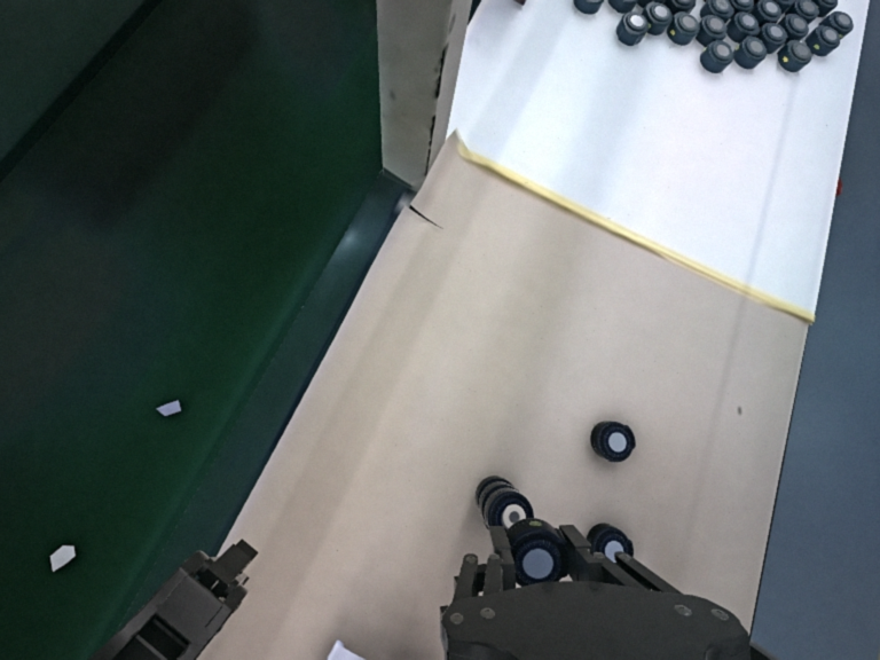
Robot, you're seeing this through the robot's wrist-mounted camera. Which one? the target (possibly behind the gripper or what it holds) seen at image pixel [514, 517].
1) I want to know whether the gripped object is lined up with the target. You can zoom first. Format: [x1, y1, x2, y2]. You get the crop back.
[450, 500, 570, 620]
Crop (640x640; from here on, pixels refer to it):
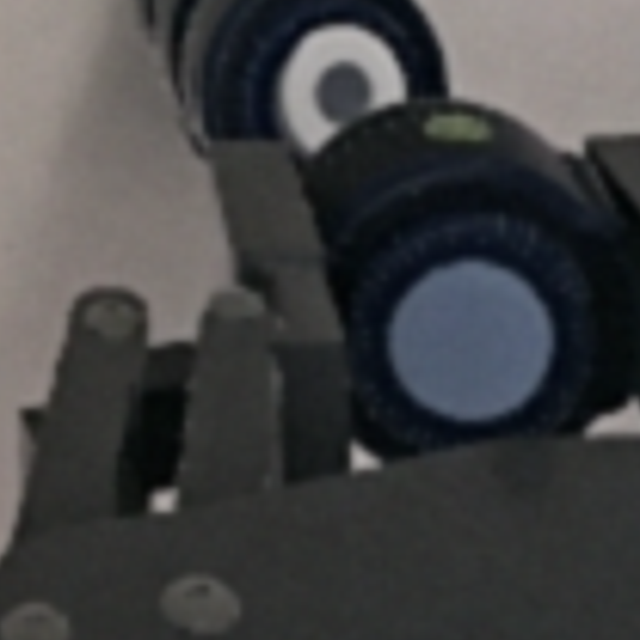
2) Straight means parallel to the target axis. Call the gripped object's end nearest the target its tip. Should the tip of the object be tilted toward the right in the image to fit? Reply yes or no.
no
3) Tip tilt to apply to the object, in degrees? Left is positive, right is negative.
+7.3°
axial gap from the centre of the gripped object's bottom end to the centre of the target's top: 37 mm
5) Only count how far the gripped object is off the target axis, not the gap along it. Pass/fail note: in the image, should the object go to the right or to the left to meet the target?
To the right
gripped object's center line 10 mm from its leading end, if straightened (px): [488, 297]
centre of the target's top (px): [345, 96]
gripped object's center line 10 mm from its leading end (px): [474, 323]
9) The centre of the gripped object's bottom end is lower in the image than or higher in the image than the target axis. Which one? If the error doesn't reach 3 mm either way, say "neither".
neither
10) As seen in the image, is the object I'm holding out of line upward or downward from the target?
downward
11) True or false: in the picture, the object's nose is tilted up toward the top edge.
True
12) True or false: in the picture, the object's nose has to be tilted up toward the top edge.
False
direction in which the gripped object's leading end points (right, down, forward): [0.01, -0.03, 1.00]
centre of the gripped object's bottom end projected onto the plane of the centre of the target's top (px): [318, 110]
